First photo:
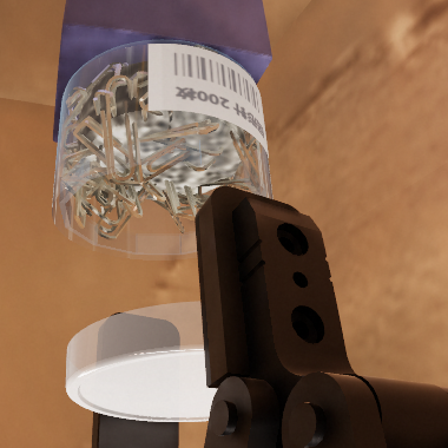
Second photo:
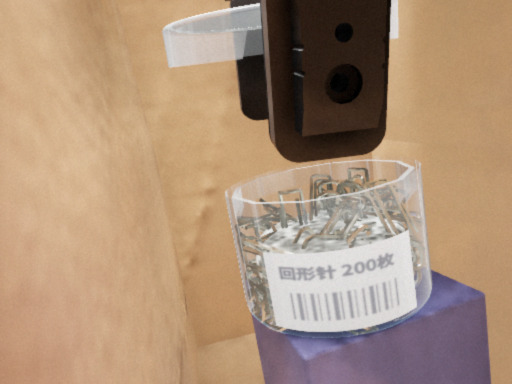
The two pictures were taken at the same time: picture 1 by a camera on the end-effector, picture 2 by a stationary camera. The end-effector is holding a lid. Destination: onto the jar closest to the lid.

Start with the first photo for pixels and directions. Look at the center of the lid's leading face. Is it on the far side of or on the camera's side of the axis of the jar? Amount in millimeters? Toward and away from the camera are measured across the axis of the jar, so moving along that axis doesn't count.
0 mm
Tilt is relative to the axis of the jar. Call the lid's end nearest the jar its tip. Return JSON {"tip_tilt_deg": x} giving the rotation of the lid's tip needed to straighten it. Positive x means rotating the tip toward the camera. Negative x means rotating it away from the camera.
{"tip_tilt_deg": 7}
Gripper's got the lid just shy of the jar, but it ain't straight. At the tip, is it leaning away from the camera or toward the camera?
Away
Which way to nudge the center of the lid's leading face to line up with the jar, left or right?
left
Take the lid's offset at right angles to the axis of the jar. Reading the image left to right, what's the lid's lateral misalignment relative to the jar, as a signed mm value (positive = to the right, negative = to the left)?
+7 mm
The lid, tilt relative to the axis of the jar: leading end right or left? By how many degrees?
1° left
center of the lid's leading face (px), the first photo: (196, 355)
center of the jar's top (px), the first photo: (163, 215)
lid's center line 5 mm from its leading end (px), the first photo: (197, 376)
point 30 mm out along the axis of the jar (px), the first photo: (165, 335)
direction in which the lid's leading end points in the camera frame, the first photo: [-0.04, -0.90, 0.43]
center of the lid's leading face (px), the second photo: (280, 53)
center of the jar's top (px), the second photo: (318, 178)
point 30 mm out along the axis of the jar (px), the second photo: (303, 70)
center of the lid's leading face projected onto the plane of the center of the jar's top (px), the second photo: (300, 184)
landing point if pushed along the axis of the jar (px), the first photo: (191, 214)
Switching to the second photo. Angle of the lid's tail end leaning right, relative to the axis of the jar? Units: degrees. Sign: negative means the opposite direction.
4
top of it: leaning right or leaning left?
right
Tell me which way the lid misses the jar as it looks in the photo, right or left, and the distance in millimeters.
Left, 5 millimeters
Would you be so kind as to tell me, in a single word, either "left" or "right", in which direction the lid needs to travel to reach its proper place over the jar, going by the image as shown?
right
